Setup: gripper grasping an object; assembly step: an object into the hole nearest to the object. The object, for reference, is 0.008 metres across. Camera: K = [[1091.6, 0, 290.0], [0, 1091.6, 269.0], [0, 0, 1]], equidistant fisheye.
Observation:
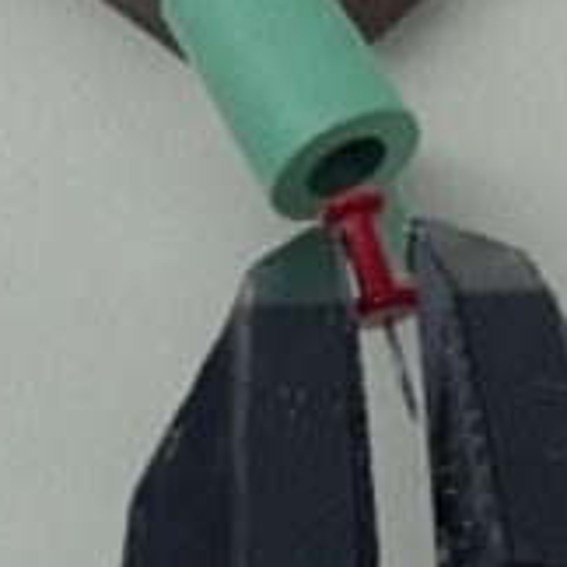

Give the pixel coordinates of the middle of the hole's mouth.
[347, 167]
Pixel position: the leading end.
[350, 201]
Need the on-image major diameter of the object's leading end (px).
70
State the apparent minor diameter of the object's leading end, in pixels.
28
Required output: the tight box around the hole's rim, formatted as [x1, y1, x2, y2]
[306, 136, 387, 197]
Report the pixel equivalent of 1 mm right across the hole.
9.6
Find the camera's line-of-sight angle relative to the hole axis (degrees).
61.1
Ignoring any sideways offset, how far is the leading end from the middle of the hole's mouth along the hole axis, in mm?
5 mm
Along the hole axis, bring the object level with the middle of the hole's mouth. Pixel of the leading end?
[329, 167]
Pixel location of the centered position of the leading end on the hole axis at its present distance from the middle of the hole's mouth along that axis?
[368, 201]
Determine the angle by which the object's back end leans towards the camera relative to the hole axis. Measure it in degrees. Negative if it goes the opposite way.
-2.6
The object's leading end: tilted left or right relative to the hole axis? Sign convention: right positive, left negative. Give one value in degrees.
+13.0
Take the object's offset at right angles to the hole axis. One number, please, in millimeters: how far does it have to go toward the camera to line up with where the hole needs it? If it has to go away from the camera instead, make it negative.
-2 mm
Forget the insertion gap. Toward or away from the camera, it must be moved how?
Away from the camera
